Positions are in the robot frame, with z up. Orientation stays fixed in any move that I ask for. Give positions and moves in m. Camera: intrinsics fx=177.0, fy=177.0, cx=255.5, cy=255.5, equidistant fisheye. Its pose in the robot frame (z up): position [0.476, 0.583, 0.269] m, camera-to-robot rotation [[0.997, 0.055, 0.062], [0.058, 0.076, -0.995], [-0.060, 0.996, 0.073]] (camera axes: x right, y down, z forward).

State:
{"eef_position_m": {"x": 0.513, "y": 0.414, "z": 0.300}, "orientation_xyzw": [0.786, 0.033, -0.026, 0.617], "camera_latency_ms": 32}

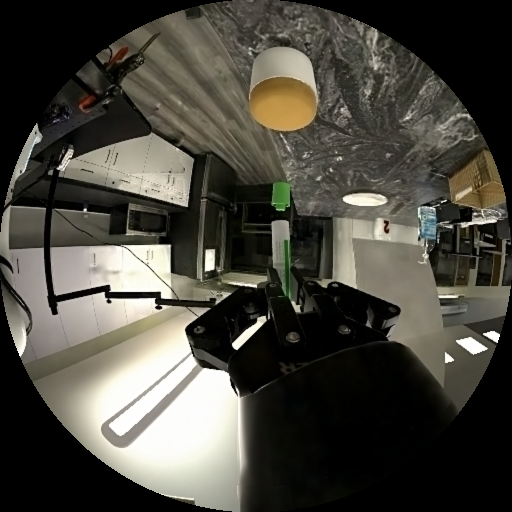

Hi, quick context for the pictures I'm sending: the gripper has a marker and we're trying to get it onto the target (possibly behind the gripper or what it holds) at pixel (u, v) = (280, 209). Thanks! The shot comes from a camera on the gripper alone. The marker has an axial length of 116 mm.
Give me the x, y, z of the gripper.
{"x": 0.513, "y": 0.414, "z": 0.300}
